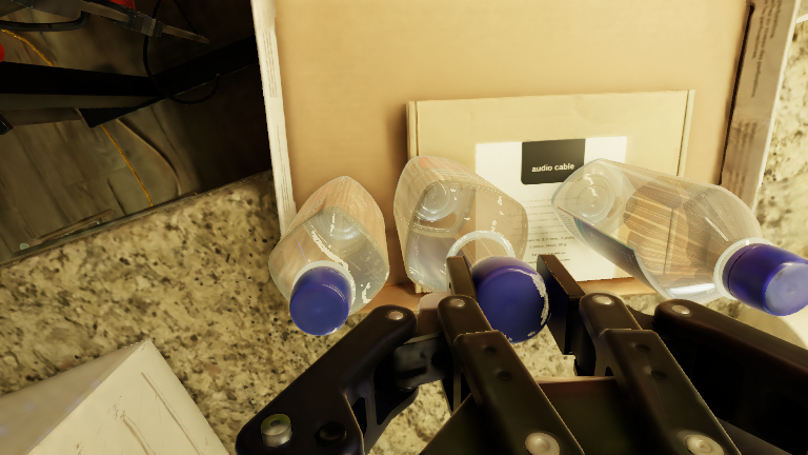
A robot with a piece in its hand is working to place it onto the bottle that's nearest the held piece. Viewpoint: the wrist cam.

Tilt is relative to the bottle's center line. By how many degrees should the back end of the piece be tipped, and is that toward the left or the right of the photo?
5°, toward the right.
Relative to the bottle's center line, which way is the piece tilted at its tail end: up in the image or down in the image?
up
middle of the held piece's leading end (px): (499, 291)
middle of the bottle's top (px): (491, 280)
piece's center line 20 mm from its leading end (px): (511, 305)
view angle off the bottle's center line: 29°
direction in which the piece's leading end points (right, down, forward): [0.01, -0.09, 1.00]
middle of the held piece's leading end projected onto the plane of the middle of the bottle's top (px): (491, 280)
